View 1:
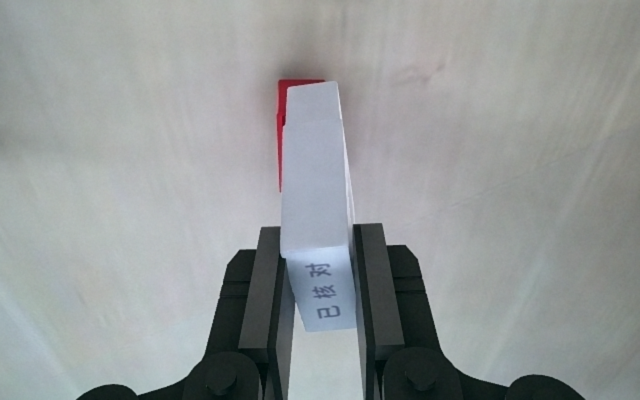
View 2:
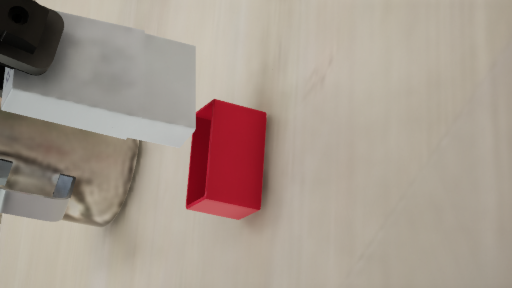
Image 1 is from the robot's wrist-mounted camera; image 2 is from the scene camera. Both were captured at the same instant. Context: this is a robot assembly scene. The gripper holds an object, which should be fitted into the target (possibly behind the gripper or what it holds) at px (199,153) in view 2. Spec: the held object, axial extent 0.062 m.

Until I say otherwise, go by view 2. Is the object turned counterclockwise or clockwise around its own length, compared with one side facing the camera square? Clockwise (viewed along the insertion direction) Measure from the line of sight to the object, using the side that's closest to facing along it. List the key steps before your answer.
Across its leading end, its midline runs from [187, 139] to [187, 55]
Square to the camera, that would run from [176, 144] to [198, 48]
So it's rolled about 34° counterclockwise
Answer: counterclockwise

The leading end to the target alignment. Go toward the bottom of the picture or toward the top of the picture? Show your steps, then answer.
Leading end at [187, 96], target at [199, 153]
Gap along the axis ≈ 8.9 mm
Pushed straight in, it lands at [210, 102]
Its miss has a component of 52.4 px toward the top of the picture
Scale that way ≈ 2.83 px/mm
Offset = 52.4 / 2.83 = 18.5 mm
Answer: down

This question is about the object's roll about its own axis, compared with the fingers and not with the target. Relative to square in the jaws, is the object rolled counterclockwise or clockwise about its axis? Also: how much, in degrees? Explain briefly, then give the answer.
Across its leading end, its midline runs from [187, 139] to [187, 55]
Square in the fingers, that would run from [185, 141] to [189, 53]
So it's rolled about 6° counterclockwise
Answer: 6° counterclockwise

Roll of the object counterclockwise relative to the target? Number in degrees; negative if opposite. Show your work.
Across its leading end, its midline runs from [187, 139] to [187, 55]
Matched to the target, that would run from [183, 142] to [190, 52]
So it's rolled about 10° counterclockwise
Answer: 10

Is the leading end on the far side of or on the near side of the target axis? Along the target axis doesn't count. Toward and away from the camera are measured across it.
far side

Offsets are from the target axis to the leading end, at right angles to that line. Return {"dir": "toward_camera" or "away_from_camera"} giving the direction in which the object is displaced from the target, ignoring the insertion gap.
{"dir": "away_from_camera"}

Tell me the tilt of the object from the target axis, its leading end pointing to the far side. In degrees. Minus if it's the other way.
-1

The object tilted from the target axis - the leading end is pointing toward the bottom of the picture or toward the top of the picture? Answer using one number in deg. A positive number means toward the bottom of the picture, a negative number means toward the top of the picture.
-2
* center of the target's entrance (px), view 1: [302, 156]
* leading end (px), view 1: [320, 130]
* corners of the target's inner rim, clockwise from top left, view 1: [279, 115], [326, 115], [323, 192], [282, 192]
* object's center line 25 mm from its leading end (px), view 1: [321, 184]
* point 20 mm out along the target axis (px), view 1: [303, 195]
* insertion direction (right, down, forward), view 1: [-0.04, -0.70, 0.72]
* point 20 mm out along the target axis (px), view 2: [146, 141]
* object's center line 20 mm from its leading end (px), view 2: [133, 84]
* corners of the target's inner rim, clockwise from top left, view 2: [194, 114], [213, 100], [204, 196], [186, 206]
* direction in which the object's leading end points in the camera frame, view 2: [0.89, 0.19, 0.41]
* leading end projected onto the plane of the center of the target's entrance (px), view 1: [319, 114]
